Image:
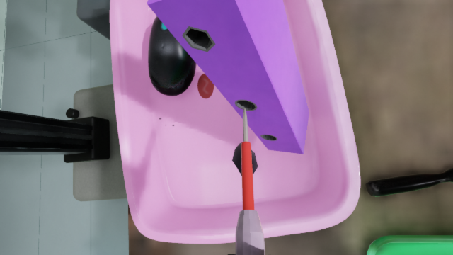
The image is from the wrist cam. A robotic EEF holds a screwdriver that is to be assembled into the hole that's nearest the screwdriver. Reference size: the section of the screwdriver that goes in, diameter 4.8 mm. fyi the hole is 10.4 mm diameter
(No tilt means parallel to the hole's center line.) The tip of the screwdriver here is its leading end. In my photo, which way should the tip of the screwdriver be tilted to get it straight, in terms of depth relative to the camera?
Toward the camera
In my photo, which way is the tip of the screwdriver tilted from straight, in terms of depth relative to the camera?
Away from the camera
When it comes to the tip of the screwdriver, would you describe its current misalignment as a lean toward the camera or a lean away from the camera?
Away
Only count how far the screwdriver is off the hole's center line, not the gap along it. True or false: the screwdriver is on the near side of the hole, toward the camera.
False
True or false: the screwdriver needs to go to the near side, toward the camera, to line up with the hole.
True
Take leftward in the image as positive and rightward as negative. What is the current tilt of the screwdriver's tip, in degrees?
12.6°
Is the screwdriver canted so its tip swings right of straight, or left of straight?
Left
